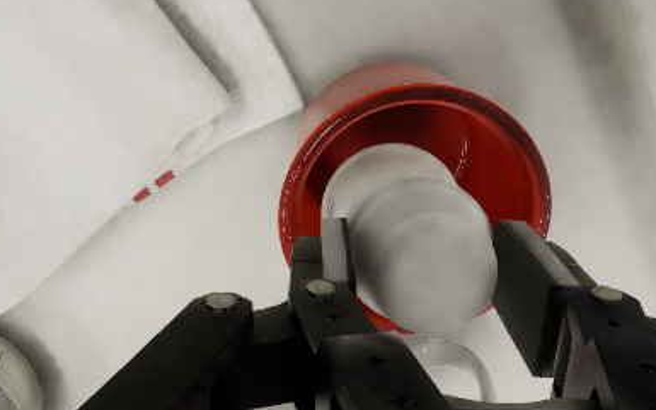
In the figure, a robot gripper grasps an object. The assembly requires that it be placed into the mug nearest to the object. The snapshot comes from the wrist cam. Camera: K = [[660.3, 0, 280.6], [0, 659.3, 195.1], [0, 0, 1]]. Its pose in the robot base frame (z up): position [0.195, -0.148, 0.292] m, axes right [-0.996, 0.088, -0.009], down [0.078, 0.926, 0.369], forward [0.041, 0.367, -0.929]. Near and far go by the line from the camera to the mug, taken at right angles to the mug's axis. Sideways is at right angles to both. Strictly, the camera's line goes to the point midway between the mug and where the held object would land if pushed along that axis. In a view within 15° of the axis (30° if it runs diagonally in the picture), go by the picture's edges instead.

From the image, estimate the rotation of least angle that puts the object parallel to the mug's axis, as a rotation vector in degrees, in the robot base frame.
[-11, 0, 0]

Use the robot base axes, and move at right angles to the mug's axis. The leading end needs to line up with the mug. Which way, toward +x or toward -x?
-x

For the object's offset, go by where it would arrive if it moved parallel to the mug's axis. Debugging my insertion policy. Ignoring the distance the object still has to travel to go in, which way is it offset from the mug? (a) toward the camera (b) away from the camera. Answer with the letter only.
a

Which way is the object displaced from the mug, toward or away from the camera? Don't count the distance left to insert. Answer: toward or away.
toward

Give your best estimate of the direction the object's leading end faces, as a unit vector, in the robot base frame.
[0.00, 0.19, -0.98]

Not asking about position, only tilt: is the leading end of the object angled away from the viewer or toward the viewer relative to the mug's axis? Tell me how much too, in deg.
Away, 11°

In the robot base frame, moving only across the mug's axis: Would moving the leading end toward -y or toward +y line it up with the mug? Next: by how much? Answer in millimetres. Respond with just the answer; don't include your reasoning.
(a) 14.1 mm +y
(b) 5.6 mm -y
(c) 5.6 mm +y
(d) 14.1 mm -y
c

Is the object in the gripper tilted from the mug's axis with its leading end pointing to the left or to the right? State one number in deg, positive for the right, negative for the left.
-4
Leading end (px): (390, 212)
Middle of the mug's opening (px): (412, 220)
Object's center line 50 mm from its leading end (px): (418, 252)
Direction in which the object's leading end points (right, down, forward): [0.02, -0.18, 0.98]
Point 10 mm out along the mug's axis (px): (418, 232)
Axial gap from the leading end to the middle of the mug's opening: 4.5 mm
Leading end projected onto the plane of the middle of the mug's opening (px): (388, 206)
